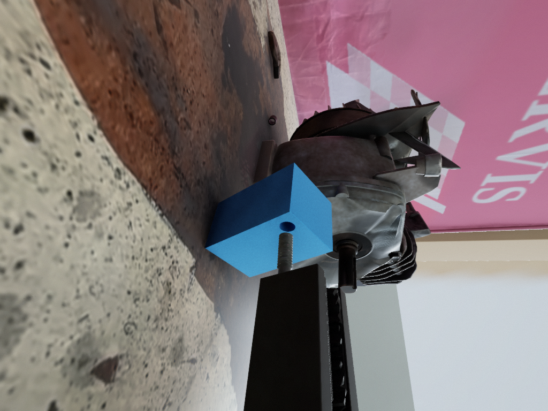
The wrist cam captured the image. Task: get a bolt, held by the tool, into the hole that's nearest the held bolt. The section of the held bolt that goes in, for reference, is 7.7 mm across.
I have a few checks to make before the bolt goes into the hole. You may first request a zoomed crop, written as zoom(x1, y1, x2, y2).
zoom(220, 190, 340, 310)
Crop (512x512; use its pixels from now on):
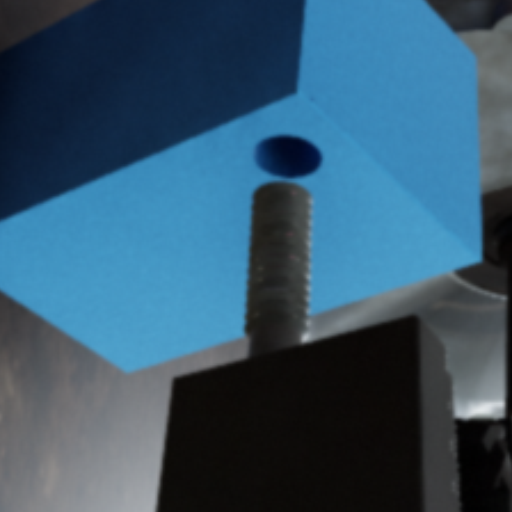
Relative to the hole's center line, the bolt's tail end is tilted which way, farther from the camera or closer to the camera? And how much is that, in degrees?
1° closer
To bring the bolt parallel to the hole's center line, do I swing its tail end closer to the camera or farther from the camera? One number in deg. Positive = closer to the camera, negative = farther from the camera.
-1
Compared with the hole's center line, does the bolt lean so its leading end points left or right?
left
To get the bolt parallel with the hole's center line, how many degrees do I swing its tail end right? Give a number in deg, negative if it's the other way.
-2
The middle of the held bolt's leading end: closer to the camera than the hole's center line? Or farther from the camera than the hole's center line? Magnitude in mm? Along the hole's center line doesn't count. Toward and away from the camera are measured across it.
8.7 mm closer
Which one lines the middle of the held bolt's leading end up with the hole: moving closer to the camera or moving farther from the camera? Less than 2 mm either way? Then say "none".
farther
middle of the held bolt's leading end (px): (282, 199)
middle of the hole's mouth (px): (287, 157)
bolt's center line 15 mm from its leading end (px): (277, 300)
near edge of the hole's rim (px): (289, 135)
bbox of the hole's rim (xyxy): [252, 135, 322, 178]
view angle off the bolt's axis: 53°
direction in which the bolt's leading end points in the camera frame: [0.06, -0.74, 0.67]
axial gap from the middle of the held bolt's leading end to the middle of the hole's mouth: 13.6 mm
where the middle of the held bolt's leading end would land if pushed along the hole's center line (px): (290, 118)
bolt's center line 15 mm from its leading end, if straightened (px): (272, 300)
